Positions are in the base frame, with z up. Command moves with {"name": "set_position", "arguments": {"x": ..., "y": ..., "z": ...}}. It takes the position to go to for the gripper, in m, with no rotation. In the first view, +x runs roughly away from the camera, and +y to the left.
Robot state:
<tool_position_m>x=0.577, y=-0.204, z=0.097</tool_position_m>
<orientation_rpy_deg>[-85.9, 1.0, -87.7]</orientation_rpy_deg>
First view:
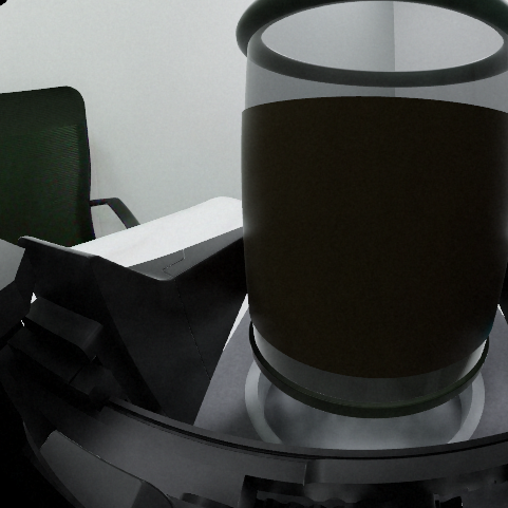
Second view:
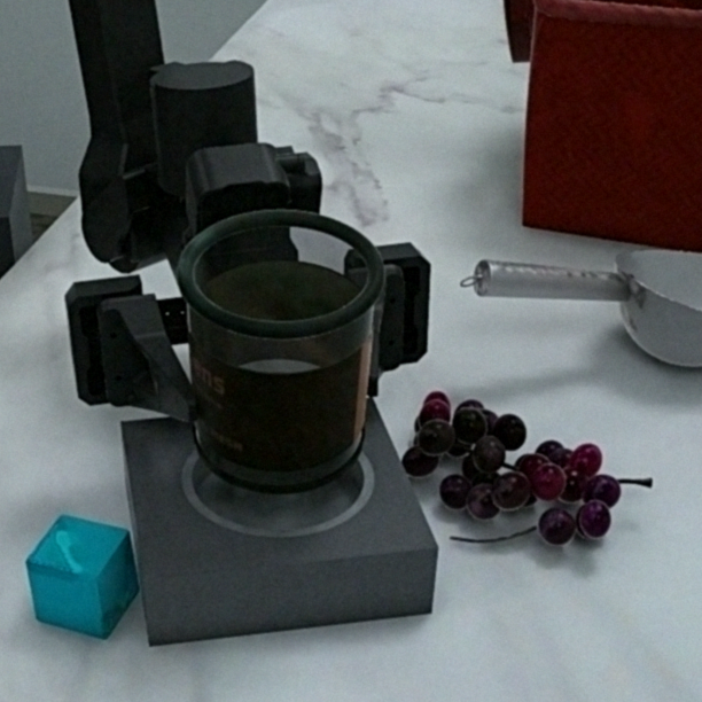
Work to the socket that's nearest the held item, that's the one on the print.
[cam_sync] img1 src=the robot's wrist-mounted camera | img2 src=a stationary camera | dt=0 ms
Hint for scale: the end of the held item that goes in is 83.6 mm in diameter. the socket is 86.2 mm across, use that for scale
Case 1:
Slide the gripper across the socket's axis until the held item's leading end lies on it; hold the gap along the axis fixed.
{"name": "set_position", "arguments": {"x": 0.577, "y": -0.204, "z": 0.097}}
